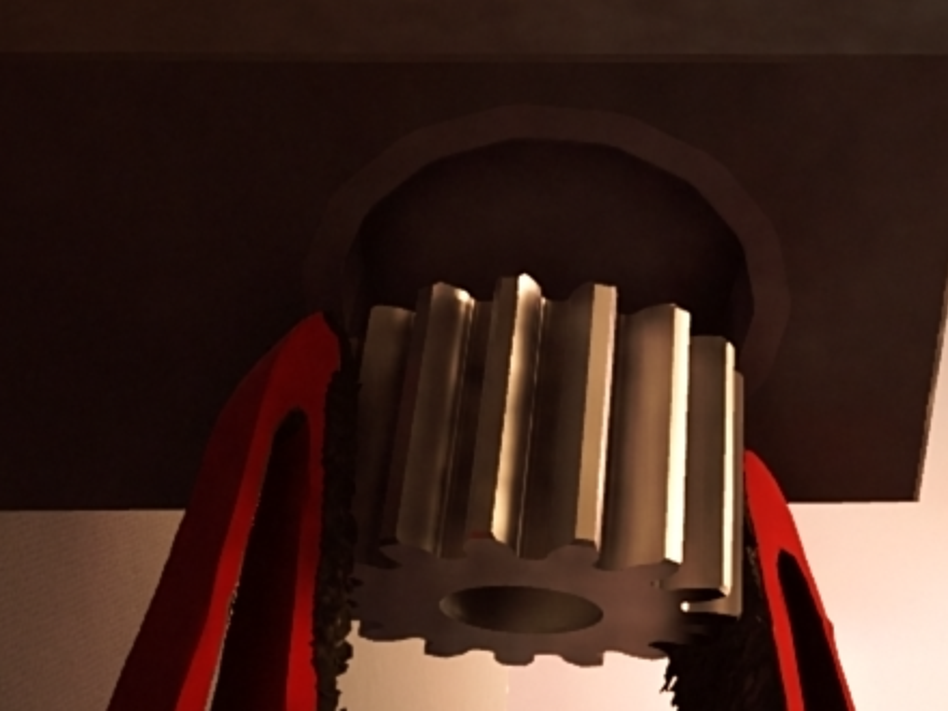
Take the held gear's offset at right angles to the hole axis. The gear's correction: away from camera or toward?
Away from the camera.

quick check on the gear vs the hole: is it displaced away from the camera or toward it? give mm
toward the camera, 1 mm

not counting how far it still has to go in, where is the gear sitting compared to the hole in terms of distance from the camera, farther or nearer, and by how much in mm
nearer, 1 mm

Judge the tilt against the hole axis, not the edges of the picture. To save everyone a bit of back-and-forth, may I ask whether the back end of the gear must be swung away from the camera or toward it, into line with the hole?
Toward

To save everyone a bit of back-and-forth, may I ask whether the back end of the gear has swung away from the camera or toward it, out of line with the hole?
Away
